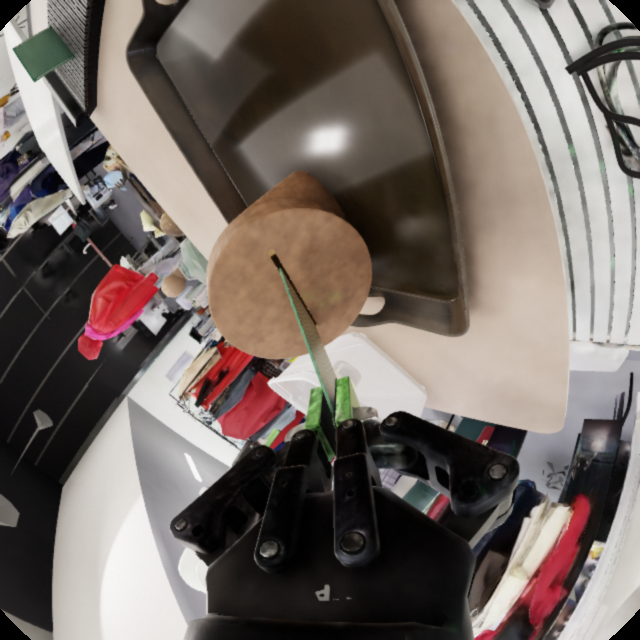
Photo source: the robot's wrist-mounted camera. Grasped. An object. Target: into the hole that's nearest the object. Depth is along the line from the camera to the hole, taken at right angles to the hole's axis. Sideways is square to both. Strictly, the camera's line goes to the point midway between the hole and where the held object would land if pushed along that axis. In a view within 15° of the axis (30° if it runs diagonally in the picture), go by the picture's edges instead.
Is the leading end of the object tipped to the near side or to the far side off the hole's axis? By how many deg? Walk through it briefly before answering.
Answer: If it were straight, the object would be seen about 36° from end-on
It's seen about 47° from end-on
Its rear end leans 47 - 36 = 11° to the far side, so its leading end points to the near side
Answer: Near side, 11°
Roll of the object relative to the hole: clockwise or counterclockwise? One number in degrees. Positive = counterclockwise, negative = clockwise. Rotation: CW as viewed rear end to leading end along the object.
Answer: -1
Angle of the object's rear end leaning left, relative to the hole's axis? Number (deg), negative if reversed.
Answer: 7
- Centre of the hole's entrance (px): [295, 293]
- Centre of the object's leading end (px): [299, 300]
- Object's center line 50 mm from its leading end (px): [317, 347]
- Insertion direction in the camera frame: [-0.35, -0.56, 0.75]
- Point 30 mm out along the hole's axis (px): [307, 313]
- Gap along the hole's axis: 7.0 mm
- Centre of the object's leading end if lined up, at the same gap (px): [298, 297]
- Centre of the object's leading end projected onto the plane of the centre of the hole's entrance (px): [296, 296]
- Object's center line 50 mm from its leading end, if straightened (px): [320, 337]
